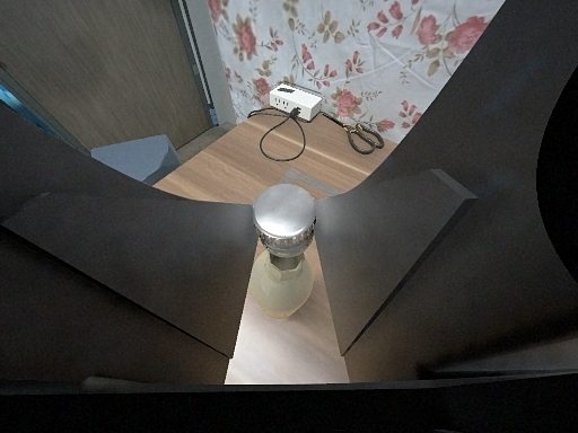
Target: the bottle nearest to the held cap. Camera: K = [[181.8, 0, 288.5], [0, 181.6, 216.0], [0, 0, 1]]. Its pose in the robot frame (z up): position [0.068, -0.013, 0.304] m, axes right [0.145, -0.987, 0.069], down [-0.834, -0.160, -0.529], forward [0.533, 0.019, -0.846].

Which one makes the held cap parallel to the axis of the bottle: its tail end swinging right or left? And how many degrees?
6.4° right
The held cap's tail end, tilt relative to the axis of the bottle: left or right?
Left
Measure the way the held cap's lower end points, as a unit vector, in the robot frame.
[0.05, -0.11, -0.99]
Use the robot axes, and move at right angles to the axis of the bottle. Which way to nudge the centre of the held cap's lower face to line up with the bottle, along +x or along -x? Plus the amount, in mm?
5.5 mm -x
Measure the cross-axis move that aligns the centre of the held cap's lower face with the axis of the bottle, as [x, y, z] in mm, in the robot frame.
[-5.5, -1.4, 0.0]
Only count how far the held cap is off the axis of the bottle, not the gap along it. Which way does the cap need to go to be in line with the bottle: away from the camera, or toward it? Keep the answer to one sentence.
It needs to go toward the camera.
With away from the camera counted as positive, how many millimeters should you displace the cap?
-5.5 mm
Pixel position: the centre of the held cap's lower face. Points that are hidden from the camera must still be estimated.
(286, 232)
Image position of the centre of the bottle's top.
(285, 254)
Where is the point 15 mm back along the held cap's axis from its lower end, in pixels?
(285, 221)
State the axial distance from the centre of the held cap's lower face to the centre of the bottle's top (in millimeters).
23.0
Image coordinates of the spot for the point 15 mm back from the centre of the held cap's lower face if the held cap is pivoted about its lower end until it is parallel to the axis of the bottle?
(288, 220)
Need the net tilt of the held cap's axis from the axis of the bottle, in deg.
7.0
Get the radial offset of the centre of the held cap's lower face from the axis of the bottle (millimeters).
5.7
